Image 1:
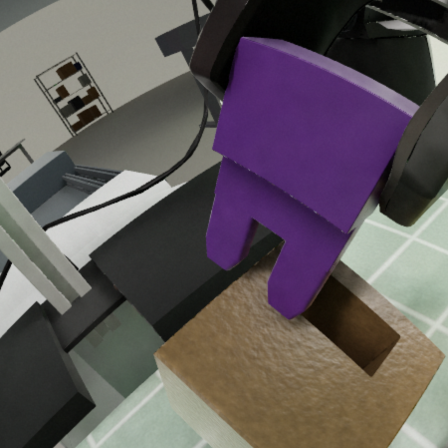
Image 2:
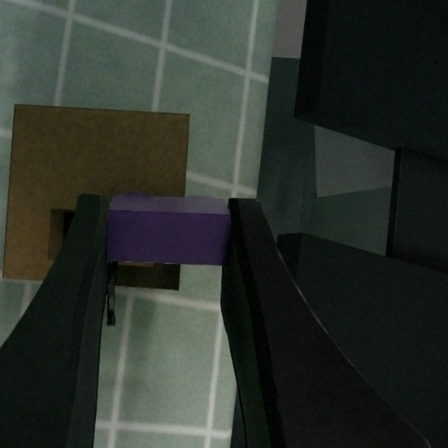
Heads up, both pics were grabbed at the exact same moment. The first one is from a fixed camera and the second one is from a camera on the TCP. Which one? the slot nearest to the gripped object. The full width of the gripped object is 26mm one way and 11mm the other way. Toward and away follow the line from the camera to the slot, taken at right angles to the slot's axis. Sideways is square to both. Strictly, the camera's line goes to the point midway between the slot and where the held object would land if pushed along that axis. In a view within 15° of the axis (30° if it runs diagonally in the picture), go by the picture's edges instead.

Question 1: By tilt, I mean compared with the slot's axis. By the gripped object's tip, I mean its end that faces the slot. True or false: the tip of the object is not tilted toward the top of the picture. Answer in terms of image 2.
False

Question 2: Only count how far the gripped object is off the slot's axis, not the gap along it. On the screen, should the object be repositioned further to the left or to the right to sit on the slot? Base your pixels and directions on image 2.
It should be repositioned further to the left.

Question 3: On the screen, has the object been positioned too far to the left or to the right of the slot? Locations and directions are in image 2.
It has been positioned too far to the right.

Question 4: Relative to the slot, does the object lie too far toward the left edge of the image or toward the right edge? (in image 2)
It lies too far toward the right edge.

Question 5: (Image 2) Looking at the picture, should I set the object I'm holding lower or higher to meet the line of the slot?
lower
